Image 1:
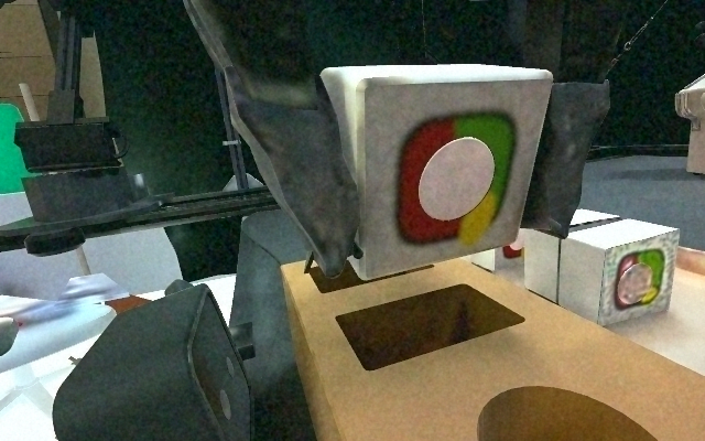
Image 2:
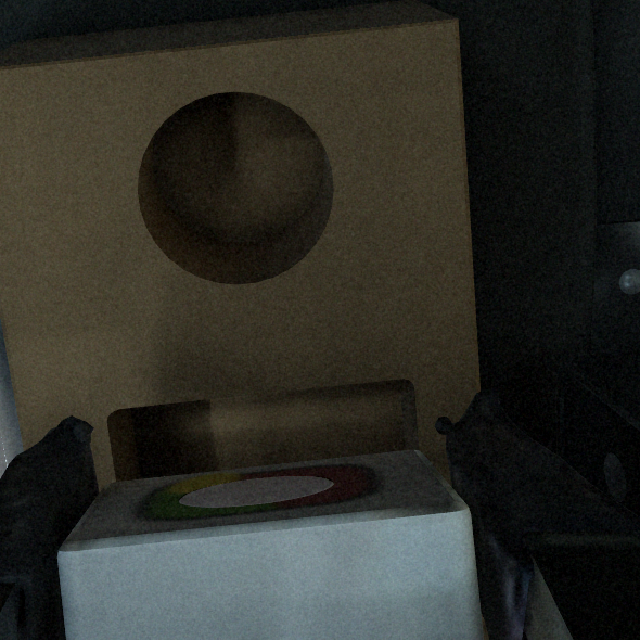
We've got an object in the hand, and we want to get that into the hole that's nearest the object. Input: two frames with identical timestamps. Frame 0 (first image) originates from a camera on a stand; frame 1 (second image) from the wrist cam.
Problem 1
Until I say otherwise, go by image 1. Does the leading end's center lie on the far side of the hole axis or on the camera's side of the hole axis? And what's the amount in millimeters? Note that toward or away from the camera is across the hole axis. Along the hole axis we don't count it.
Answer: 0.1 mm to the camera's side
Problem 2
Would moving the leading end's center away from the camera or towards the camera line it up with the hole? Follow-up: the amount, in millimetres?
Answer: 0.1 mm away
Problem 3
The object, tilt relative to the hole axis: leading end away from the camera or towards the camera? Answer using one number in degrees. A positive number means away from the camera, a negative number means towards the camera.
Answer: 14
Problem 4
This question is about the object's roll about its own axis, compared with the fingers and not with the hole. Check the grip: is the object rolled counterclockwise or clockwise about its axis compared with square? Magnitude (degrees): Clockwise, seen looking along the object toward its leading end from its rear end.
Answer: 3° counterclockwise
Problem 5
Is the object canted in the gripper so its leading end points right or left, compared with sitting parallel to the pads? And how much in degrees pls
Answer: 0°
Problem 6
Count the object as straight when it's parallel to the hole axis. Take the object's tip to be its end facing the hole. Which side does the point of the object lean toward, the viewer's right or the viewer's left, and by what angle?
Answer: The viewer's left, 7°
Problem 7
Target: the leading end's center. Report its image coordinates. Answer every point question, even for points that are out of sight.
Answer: [420, 239]
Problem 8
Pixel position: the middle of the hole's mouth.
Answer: [425, 318]
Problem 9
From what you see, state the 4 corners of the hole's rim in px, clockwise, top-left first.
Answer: [333, 316], [464, 282], [529, 320], [366, 372]
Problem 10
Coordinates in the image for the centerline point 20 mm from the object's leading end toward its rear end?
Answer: [426, 155]
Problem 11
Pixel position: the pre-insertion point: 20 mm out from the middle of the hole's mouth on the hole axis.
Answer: [420, 241]
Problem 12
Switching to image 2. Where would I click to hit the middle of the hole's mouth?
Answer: [269, 478]
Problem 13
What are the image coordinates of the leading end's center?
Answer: [271, 553]
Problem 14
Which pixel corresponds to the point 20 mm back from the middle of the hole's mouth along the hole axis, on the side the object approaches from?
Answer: [270, 551]
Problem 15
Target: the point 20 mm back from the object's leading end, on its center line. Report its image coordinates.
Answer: [271, 599]
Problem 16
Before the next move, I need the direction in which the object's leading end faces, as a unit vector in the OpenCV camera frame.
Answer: [-0.01, -0.02, 1.00]
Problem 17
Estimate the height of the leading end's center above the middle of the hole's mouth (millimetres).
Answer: 20.6
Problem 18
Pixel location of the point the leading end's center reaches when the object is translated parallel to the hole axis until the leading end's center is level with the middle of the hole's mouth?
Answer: [270, 478]
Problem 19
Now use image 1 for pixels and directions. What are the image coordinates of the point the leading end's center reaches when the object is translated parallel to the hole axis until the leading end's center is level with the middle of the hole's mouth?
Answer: [424, 318]
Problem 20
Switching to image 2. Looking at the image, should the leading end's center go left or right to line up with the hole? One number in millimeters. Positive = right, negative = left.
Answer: -0.1
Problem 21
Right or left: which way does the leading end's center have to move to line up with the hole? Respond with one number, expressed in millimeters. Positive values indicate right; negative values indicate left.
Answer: -0.1
